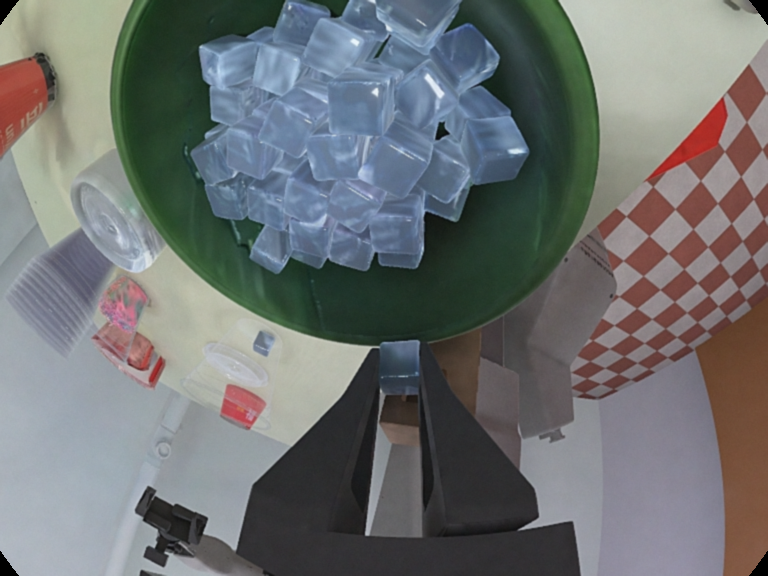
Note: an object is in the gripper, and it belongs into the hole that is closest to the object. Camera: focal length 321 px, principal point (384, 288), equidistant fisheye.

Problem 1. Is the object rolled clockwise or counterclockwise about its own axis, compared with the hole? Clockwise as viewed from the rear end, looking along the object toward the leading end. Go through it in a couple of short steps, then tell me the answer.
Across its leading end, its midline runs from (384, 378) to (425, 376)
Matched to the hole, that would run from (384, 375) to (425, 379)
So it's rolled about 9° counterclockwise
=> counterclockwise
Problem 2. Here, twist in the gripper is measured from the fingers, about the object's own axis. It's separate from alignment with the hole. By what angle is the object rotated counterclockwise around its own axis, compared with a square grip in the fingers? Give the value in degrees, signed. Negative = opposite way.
-1
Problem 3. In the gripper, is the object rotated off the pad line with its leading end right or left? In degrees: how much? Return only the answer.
right, 8 degrees
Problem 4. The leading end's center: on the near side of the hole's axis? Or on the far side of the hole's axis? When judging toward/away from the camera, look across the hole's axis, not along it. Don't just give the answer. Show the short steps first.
Leading end at (404, 377), hole at (425, 385)
Gap along the axis ≈ 9.1 mm
Pushed straight in, it lands at (407, 386)
Its miss has a component of 2.0 px to the far side
Scale that way ≈ 1.9 px/mm
Offset = 2.0 / 1.9 = 1.1 mm
=> far side
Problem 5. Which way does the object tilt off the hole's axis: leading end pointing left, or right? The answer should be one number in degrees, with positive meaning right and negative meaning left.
+2
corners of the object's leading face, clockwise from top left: (385, 361), (425, 359), (425, 395), (383, 396)
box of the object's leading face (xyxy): [383, 359, 425, 396]
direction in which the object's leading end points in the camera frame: [0.20, 0.67, 0.72]
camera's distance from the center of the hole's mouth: 15.1 cm
